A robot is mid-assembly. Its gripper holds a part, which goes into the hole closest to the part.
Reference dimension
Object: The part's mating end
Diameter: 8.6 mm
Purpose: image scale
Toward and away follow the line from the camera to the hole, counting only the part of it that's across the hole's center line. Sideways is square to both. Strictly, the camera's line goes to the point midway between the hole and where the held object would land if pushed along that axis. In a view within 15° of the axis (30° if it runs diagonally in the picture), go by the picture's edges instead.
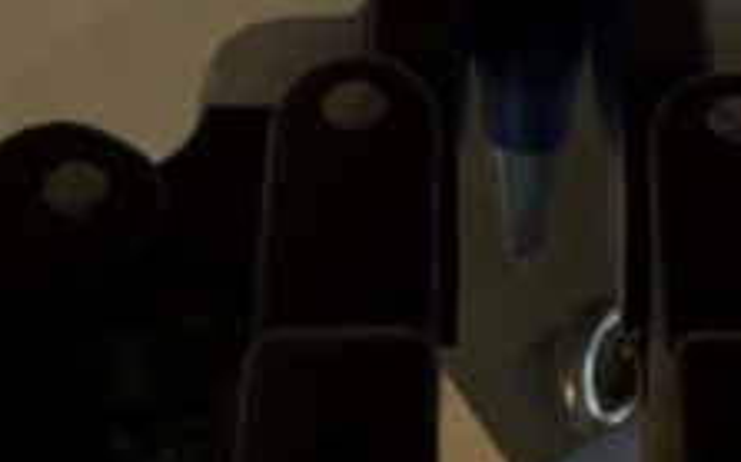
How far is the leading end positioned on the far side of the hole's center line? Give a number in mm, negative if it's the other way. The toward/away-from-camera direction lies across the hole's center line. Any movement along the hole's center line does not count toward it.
+6.4
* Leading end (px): x=525, y=257
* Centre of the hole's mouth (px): x=562, y=366
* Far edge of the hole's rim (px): x=541, y=333
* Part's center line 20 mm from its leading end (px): x=527, y=80
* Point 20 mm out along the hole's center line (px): x=470, y=227
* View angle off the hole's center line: 45 degrees
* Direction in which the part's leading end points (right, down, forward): [0.01, 0.89, 0.45]
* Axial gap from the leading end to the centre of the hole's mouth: 7.8 mm
